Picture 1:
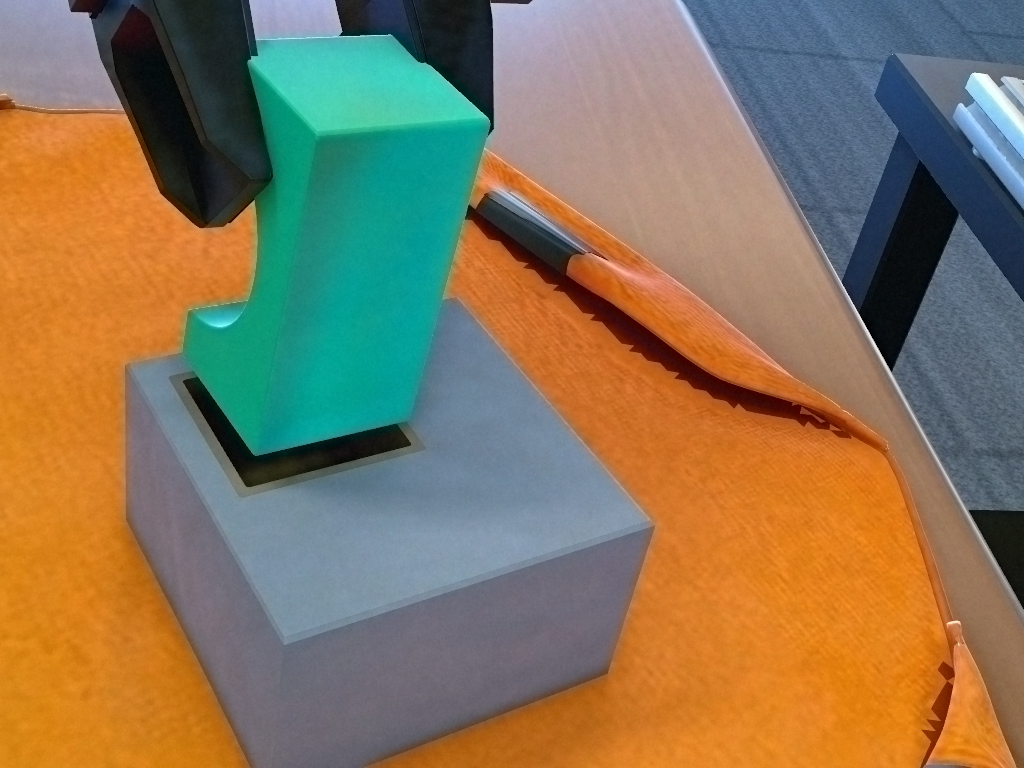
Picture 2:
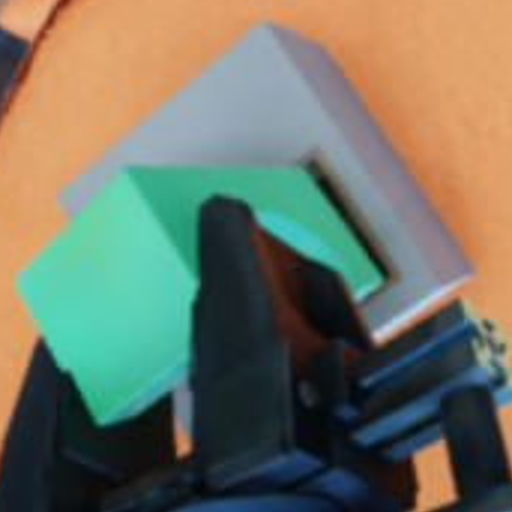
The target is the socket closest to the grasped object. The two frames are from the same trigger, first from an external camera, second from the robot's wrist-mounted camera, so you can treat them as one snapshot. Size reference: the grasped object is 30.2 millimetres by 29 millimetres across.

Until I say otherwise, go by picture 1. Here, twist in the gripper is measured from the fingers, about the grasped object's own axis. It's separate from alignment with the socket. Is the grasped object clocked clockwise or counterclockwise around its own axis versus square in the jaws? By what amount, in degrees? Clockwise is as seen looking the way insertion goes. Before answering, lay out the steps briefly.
Across its leading end, its midline runs from (216, 404) to (368, 373)
Square in the fingers, that would run from (212, 399) to (372, 378)
So it's rolled about 6° counterclockwise
=> counterclockwise, 6°

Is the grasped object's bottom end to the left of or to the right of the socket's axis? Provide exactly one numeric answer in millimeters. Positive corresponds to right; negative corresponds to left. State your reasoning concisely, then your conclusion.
Leading end at (295, 388), socket at (296, 412)
Gap along the axis ≈ 3.9 mm
Pushed straight in, it lands at (293, 405)
Its miss has a component of 3.3 px left
Scale that way ≈ 5.73 px/mm
Offset = 3.3 / 5.73 = 0.6 mm
=> -0.6

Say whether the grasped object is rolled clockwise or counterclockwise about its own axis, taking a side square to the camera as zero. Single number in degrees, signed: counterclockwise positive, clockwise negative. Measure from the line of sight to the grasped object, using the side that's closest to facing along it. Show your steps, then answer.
Across its leading end, its midline runs from (216, 404) to (368, 373)
Square to the camera, that would run from (209, 371) to (379, 405)
So it's rolled about 35° counterclockwise
=> 35

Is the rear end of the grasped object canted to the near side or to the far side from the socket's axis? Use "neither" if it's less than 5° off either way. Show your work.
If it were straight, the grasped object would be seen about 51° from end-on
It's seen about 52° from end-on
Its rear end leans 52 - 51 = 1° to the far side, so its leading end points to the near side
=> neither

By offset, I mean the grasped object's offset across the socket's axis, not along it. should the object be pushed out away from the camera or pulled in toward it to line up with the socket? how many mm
pulled in toward the camera, 1.9 mm

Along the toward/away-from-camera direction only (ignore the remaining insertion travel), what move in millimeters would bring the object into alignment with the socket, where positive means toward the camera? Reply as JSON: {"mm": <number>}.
{"mm": 1.9}

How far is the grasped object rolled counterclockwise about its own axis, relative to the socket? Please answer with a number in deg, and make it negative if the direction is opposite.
4

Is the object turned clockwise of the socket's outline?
No.

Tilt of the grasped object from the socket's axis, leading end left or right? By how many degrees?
left, 5°
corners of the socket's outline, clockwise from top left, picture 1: (181, 380), (339, 346), (412, 445), (246, 488)
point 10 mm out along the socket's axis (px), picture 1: (300, 368)
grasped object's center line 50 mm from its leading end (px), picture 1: (347, 137)
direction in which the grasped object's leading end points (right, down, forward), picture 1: [-0.25, 0.78, 0.58]
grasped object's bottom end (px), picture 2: (291, 266)
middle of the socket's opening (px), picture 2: (295, 256)
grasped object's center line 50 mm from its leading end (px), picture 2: (147, 295)
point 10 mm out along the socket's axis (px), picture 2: (276, 259)
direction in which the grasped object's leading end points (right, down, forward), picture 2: [0.59, 0.09, 0.80]
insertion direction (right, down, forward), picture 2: [0.52, 0.12, 0.84]
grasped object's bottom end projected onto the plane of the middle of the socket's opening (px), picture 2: (298, 265)

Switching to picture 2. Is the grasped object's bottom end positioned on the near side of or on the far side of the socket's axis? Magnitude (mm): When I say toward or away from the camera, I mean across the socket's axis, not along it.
near side, 0.5 mm
